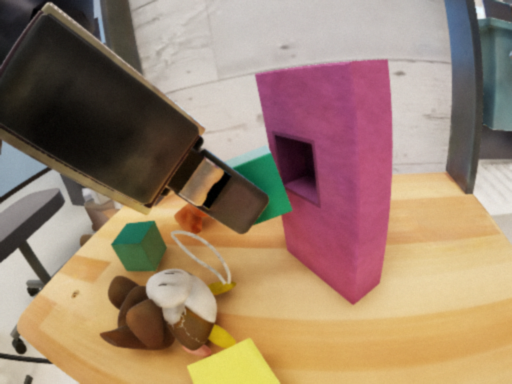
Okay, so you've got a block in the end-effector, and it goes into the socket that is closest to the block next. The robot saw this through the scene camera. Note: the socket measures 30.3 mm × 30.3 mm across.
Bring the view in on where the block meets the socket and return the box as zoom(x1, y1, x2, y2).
zoom(230, 110, 360, 240)
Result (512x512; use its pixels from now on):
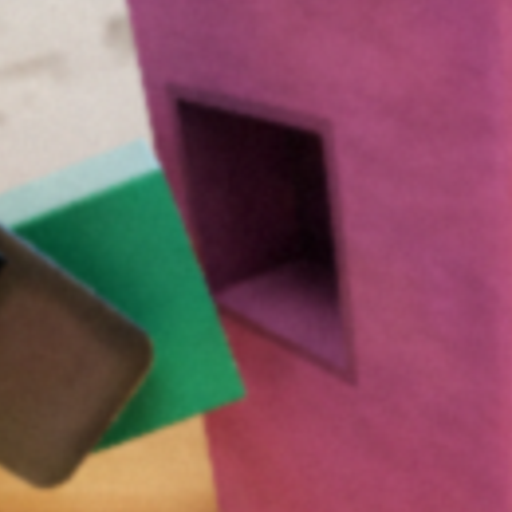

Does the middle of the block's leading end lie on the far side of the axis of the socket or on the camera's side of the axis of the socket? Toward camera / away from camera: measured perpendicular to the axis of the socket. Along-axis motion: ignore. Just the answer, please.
Far side

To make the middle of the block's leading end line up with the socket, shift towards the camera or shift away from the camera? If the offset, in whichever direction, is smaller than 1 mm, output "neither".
Towards

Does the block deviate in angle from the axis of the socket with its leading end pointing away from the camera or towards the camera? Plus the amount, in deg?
26 deg towards

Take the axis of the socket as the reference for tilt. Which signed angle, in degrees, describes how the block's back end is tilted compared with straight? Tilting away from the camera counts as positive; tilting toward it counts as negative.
+26°

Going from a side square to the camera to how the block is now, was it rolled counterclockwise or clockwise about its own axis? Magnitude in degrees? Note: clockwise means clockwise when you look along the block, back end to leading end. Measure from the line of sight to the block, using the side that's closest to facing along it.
15 deg clockwise

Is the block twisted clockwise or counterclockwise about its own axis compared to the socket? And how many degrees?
11 deg counterclockwise

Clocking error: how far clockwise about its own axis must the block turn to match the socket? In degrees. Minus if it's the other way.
11

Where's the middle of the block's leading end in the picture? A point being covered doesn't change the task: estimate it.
(192, 256)

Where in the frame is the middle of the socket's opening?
(258, 226)

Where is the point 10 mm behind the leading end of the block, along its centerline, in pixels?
(118, 284)

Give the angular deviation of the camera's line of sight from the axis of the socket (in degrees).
59

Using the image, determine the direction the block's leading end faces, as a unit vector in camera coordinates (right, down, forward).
[0.93, -0.36, -0.09]

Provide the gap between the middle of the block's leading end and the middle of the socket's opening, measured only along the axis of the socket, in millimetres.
8.9

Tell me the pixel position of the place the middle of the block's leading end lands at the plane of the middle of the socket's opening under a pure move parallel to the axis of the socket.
(248, 233)
